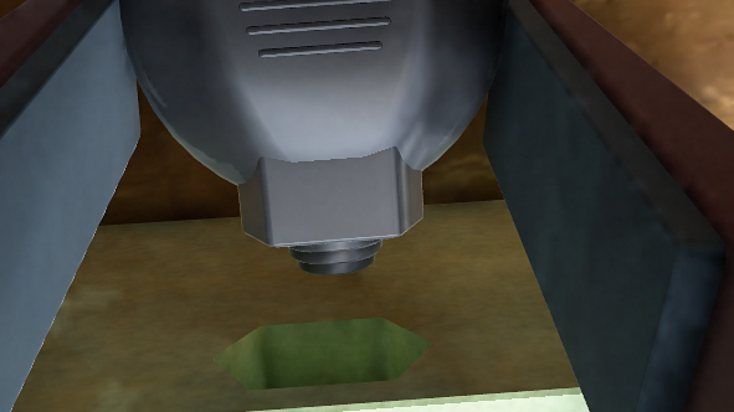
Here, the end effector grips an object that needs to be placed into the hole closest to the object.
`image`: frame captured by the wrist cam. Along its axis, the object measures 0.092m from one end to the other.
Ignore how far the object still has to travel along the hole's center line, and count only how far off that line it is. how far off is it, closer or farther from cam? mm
farther, 5.5 mm
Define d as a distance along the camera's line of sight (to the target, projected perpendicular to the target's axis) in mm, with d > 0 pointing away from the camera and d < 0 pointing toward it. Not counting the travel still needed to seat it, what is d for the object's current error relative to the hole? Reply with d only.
5.5
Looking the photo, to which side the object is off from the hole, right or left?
Right
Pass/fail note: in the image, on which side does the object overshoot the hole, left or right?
Right
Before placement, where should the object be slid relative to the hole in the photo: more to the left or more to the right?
It should be slid more to the left.
